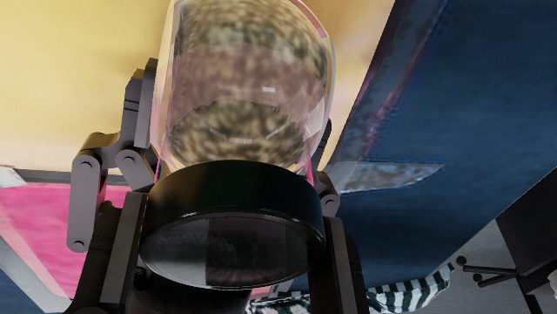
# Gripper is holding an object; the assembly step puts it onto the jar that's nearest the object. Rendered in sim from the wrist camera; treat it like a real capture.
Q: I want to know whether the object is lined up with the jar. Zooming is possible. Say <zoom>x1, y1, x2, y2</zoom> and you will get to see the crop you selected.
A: <zoom>100, 64, 350, 314</zoom>
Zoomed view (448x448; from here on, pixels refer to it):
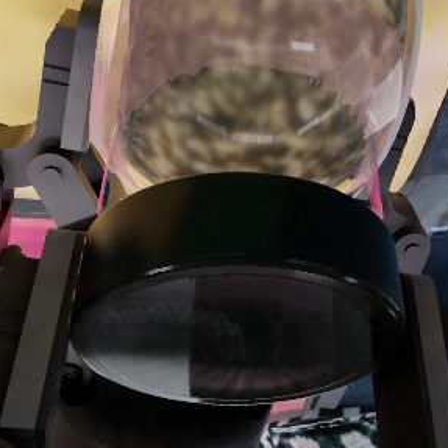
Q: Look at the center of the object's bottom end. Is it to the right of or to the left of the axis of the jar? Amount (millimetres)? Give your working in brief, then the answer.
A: Leading end at (242, 265), jar at (244, 187)
Gap along the axis ≈ 18.2 mm
Pushed straight on, it lands at (245, 196)
Its miss has a component of 1.3 px right
Scale that way ≈ 4.47 px/mm
Offset = 1.3 / 4.47 = 0.3 mm
Answer: 0.3 mm right
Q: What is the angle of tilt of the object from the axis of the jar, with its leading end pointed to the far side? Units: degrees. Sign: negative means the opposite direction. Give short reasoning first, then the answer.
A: Leading end at (242, 265)
10 mm back along its center line: (241, 308)
If it were straight, that would be at (241, 309)
The difference has a component of 0.2 px to the near side
At about 2.29 px/mm, that's 0.2 / 2.29 = 0.1 mm
Its tail end leans asin(0.1 / 10) = 1° that way, so its leading end points to the far side
Answer: 1
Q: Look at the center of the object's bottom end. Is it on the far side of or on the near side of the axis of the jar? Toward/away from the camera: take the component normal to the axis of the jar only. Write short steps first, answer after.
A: Leading end at (242, 265), jar at (244, 187)
Gap along the axis ≈ 18.2 mm
Pushed straight on, it lands at (245, 196)
Its miss has a component of 8.7 px to the far side
Scale that way ≈ 2.64 px/mm
Offset = 8.7 / 2.64 = 3.3 mm
Answer: far side
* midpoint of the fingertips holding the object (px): (242, 277)
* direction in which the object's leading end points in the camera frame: [-0.05, -0.78, 0.63]
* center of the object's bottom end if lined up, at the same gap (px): (241, 257)
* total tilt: 1°
